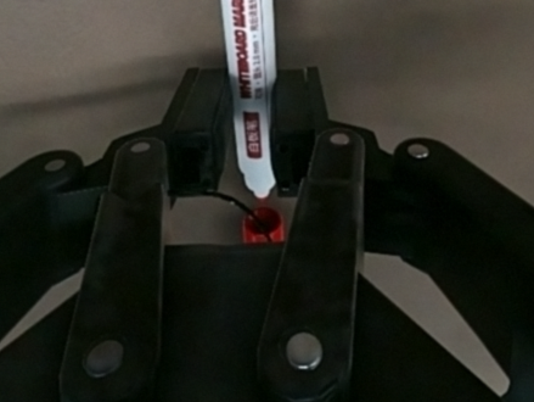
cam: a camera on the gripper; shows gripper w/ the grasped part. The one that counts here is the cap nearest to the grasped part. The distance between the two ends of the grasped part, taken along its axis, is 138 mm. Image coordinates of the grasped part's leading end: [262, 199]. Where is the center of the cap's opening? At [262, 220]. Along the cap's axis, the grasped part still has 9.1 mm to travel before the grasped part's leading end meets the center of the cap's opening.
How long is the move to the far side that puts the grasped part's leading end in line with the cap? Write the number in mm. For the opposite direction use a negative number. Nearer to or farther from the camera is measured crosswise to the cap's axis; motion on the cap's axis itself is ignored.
-2
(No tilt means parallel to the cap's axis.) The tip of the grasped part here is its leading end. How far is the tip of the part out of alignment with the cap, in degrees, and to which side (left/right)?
2 degrees, right
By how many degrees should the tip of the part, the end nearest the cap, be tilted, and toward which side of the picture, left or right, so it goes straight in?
2° to the left
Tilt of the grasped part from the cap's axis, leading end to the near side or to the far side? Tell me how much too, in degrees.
far side, 15°
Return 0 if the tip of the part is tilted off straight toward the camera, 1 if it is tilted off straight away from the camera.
1
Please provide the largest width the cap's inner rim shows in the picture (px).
32 px
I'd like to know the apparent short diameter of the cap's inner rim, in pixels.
24 px
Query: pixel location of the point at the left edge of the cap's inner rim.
[246, 221]
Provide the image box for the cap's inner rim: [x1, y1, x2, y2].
[246, 208, 278, 233]
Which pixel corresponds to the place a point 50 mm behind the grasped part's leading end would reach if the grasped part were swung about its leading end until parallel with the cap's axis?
[258, 92]
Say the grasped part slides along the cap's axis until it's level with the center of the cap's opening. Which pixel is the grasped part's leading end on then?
[263, 218]
